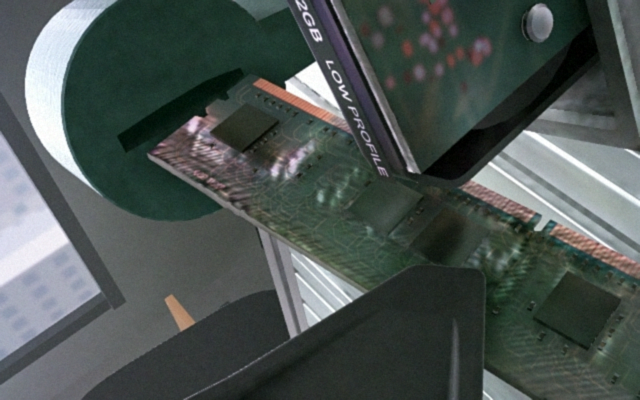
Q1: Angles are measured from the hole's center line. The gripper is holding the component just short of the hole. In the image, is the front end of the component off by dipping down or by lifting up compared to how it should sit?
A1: up

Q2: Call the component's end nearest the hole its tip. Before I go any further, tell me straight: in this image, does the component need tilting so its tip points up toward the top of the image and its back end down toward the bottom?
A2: No

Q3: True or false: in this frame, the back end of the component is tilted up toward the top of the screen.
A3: False

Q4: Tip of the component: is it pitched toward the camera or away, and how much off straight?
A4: Toward, 27°
